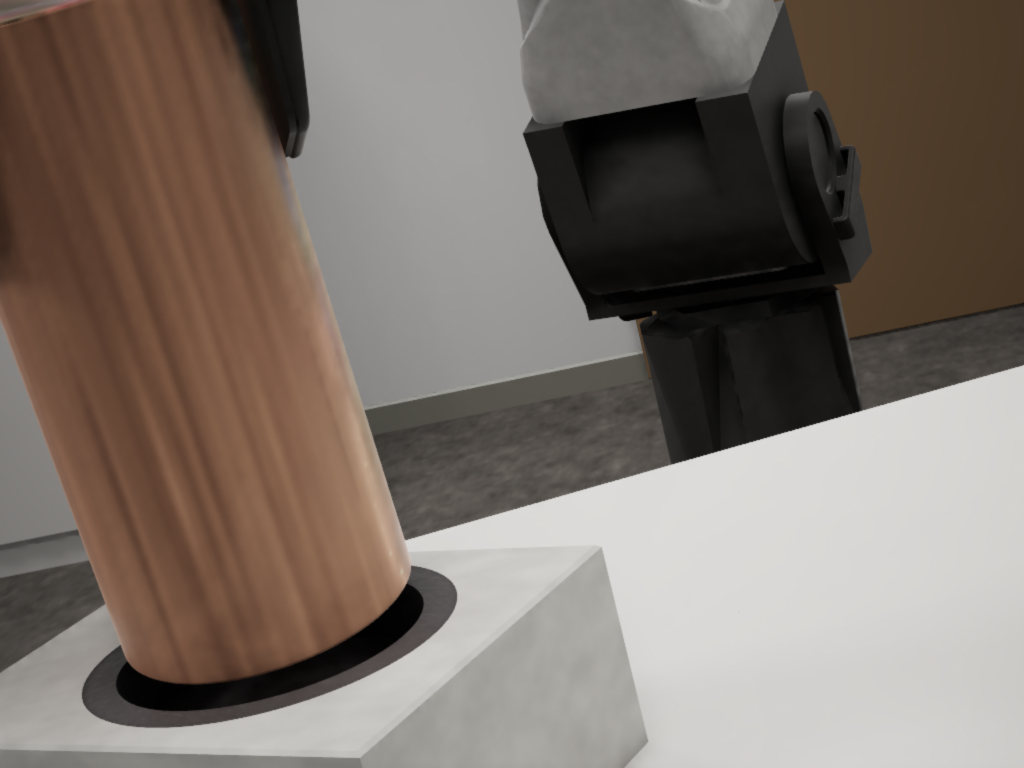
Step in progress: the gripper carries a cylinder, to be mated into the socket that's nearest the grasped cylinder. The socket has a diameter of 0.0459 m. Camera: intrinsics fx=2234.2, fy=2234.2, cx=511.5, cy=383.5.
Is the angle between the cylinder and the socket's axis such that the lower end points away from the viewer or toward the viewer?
away

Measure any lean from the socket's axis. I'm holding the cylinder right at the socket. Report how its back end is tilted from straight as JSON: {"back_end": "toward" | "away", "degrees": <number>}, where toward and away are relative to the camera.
{"back_end": "toward", "degrees": 7}

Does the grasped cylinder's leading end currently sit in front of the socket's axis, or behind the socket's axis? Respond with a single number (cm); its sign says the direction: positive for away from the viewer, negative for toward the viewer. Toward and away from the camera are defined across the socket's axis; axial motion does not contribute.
0.57

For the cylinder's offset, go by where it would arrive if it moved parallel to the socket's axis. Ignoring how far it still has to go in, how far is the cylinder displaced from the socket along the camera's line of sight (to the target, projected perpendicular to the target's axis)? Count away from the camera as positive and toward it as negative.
+5.7 mm

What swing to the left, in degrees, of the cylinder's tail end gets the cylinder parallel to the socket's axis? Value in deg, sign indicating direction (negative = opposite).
-3

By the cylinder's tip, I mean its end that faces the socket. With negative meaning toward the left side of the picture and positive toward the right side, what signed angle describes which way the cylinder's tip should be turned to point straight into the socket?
-3°
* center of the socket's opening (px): [270, 640]
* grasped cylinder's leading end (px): [268, 604]
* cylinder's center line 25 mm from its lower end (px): [217, 454]
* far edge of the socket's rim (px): [257, 593]
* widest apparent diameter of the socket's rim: 319 px
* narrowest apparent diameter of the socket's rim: 103 px
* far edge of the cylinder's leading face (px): [251, 548]
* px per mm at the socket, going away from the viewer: 2.2
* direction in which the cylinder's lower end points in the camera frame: [0.25, 0.90, 0.36]
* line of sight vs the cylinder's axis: 65°
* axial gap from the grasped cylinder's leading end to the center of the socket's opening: 0.34 cm
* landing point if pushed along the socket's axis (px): [274, 625]
